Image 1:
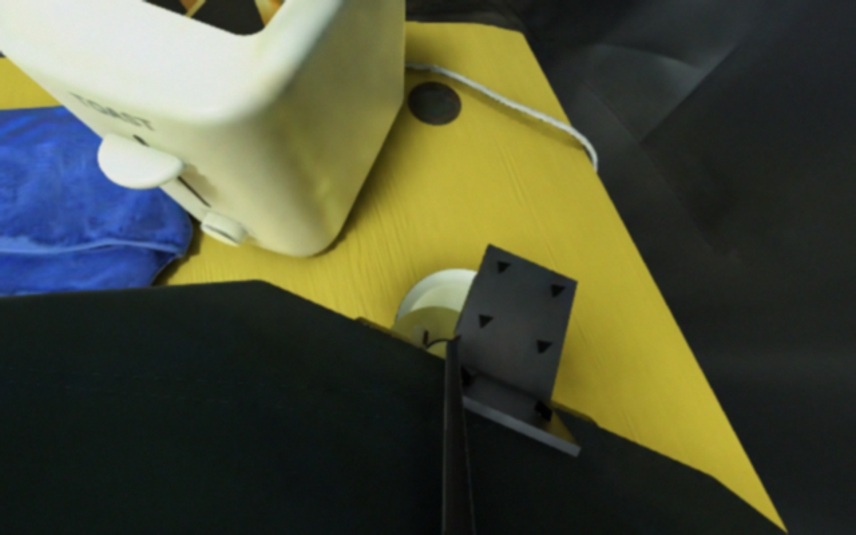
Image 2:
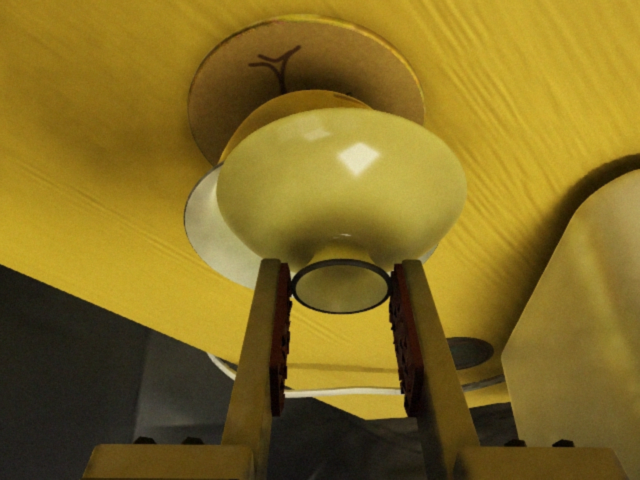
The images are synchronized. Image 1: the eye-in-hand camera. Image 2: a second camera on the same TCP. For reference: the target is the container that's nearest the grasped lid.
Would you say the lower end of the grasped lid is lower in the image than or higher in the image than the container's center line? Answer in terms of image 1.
Lower

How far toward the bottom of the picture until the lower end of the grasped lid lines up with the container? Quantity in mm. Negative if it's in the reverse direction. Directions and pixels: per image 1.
-21.5
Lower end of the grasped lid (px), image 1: (436,366)
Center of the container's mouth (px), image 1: (461,332)
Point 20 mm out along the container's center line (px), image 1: (468,329)
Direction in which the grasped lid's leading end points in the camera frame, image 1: [-0.12, 0.31, 0.94]
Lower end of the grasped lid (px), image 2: (340,202)
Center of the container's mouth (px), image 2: (313,235)
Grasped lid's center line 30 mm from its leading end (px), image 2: (341,287)
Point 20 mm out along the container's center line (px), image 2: (312,283)
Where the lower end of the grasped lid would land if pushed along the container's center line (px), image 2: (340,184)
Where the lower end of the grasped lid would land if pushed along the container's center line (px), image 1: (434,366)
